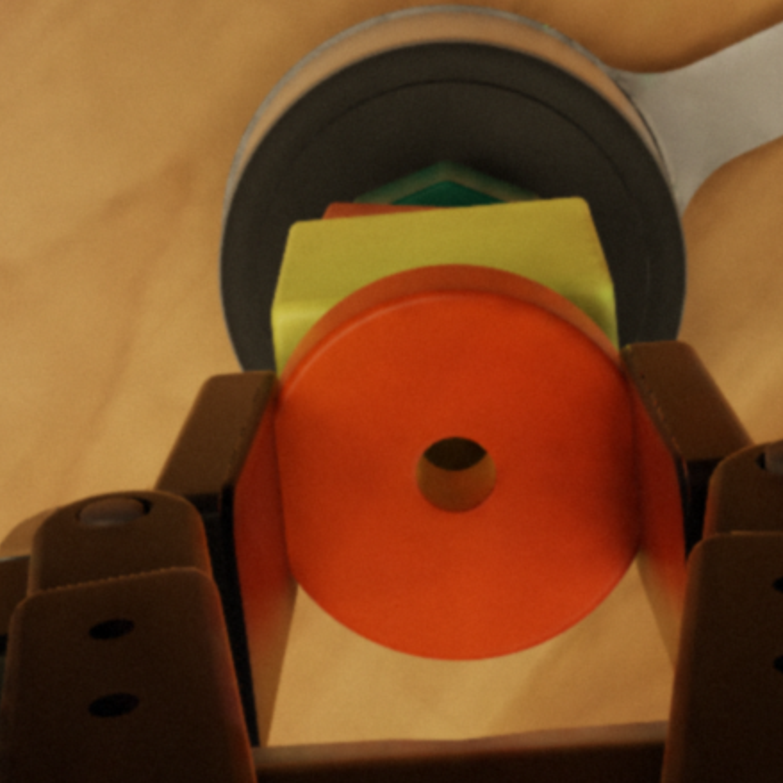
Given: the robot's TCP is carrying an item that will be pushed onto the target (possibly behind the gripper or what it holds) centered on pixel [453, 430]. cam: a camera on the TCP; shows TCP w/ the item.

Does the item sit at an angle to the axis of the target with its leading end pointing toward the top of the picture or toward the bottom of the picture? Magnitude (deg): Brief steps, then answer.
Leading end at [454, 440]
10 mm back along its center line: [456, 481]
If it were straight, that would be at [455, 466]
The difference has a component of 15.1 px toward the bottom of the picture
At about 10.79 px/mm, that's 15.1 / 10.79 = 1.4 mm
Its rear end leans asin(1.4 / 10) = 8° that way, so its leading end points toward the top of the picture
=> 8° up
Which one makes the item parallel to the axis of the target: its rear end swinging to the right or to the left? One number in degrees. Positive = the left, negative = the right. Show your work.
Leading end at [454, 440]
10 mm back along its center line: [456, 481]
If it were straight, that would be at [455, 466]
The difference has a component of 1.1 px to the right
At about 10.95 px/mm, that's 1.1 / 10.95 = 0.1 mm
Its rear end leans asin(0.1 / 10) = 1° that way, so its leading end points to the left
=> 1
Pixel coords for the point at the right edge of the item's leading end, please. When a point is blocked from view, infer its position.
[642, 442]
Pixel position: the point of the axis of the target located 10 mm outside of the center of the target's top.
[453, 455]
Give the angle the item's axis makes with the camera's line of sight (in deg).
22
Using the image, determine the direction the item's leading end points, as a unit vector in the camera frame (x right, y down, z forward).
[0.05, -0.19, 0.98]
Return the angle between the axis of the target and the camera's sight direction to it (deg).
13
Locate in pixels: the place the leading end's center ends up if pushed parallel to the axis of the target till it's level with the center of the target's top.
[454, 433]
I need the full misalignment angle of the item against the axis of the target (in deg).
8
